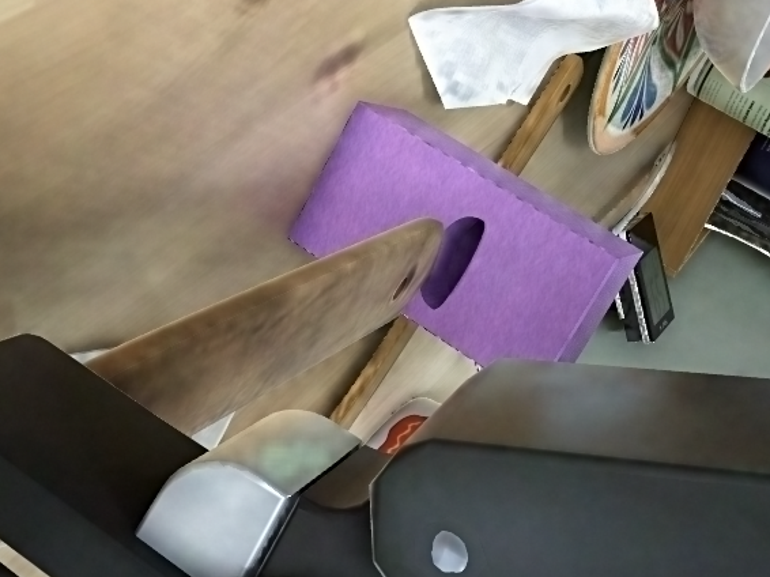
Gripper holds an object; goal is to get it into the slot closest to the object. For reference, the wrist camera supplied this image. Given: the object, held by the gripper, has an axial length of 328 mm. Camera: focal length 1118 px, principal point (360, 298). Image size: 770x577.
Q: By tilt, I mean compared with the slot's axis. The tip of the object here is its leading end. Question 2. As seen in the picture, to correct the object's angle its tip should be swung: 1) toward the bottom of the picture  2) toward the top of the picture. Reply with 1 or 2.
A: 1
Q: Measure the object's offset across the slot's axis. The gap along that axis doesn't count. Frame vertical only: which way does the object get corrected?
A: Toward the bottom
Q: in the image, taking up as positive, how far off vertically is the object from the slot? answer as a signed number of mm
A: +1.1 mm
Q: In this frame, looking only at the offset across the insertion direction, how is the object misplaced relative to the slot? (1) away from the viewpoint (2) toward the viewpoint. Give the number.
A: 2
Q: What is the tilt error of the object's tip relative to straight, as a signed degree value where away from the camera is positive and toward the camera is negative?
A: +2°
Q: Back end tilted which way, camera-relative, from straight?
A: Toward the camera.
